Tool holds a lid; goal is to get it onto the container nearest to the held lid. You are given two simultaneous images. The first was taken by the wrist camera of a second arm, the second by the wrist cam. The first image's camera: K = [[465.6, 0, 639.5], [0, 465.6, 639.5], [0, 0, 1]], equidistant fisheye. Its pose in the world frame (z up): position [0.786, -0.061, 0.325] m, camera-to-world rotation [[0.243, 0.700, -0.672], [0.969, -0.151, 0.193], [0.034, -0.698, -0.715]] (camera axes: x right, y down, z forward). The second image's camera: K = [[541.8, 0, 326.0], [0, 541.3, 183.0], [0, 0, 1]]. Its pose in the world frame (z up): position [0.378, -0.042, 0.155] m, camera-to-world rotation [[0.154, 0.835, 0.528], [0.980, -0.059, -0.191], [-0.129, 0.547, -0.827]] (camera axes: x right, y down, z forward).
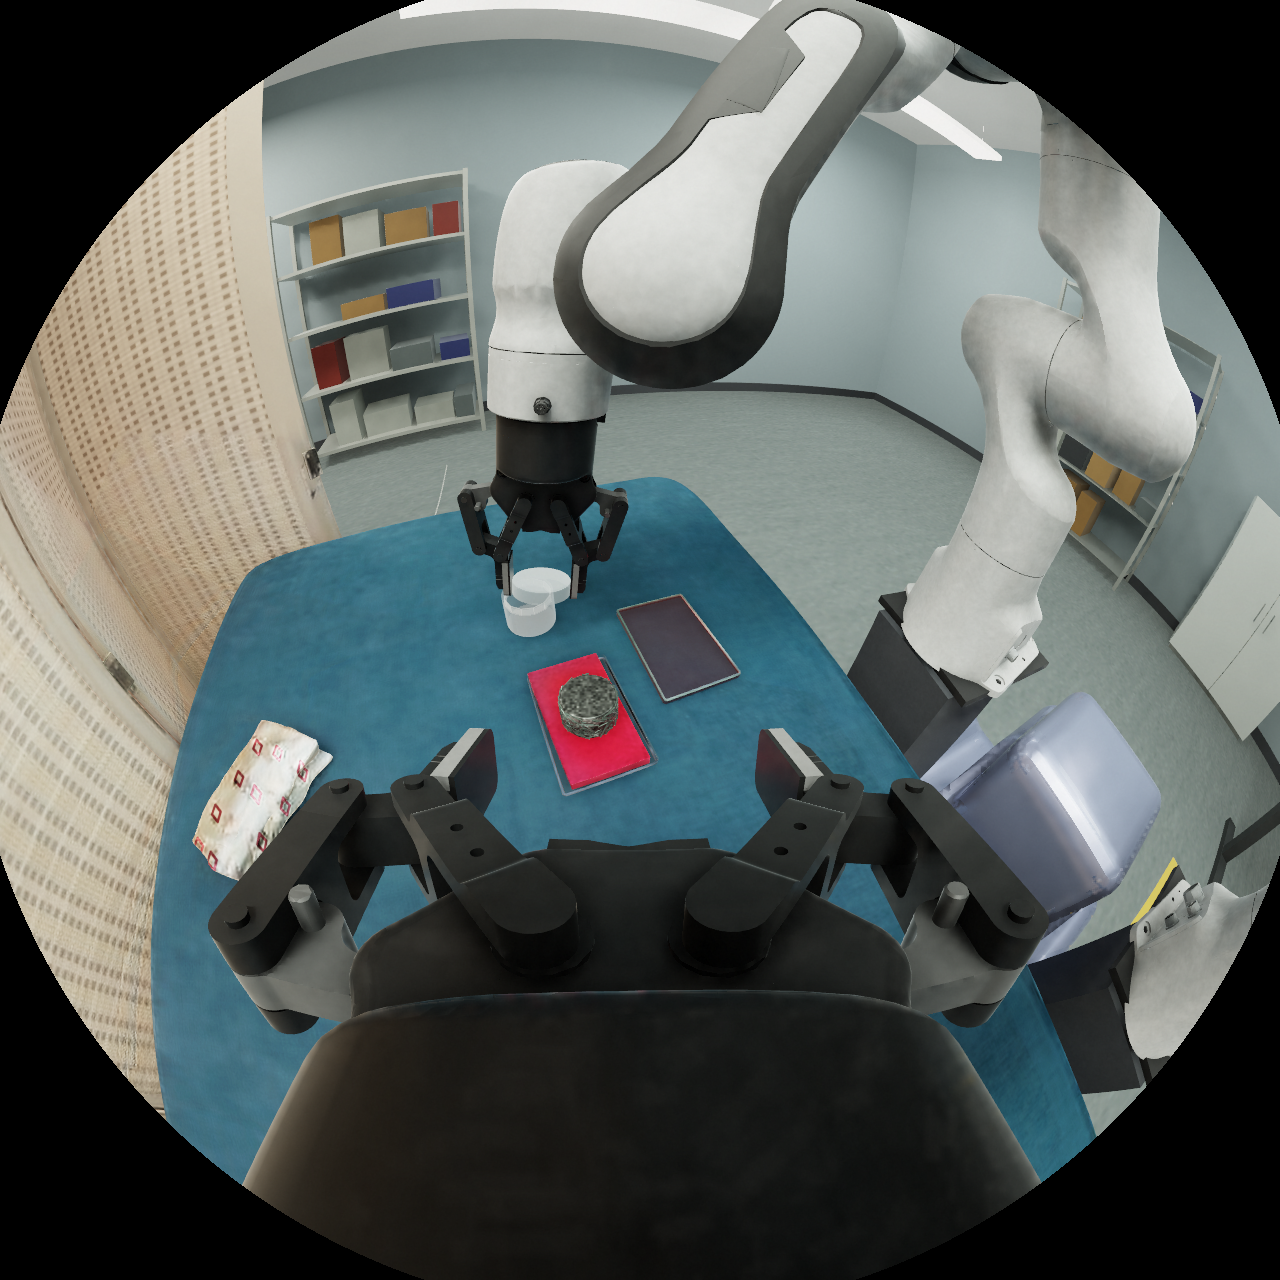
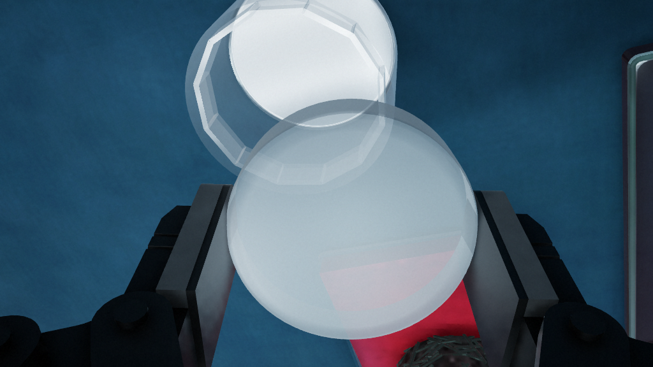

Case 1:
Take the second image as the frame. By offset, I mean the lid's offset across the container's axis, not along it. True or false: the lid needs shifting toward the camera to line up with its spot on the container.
True
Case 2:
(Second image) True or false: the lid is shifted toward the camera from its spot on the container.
False
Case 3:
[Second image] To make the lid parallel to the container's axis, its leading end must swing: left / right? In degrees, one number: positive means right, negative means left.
+3
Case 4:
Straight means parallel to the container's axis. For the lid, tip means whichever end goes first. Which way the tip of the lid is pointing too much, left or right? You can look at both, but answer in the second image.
It points too much to the left.
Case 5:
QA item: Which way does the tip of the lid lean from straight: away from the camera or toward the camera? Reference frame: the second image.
The tip leans 14° away from the camera.
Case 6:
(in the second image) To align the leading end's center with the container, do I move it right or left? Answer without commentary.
Left
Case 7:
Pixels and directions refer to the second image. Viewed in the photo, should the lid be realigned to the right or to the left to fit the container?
Left
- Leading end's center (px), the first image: (541, 591)
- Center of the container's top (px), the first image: (527, 593)
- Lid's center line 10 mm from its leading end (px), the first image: (541, 581)
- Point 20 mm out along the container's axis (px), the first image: (524, 577)
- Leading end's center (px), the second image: (350, 212)
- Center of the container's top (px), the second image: (289, 105)
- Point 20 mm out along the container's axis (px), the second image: (272, 145)
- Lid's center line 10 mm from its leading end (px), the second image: (351, 231)
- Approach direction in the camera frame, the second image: [0.13, -0.55, 0.83]
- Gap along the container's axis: 17.1 mm
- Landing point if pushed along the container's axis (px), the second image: (356, 174)
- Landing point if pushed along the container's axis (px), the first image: (543, 605)
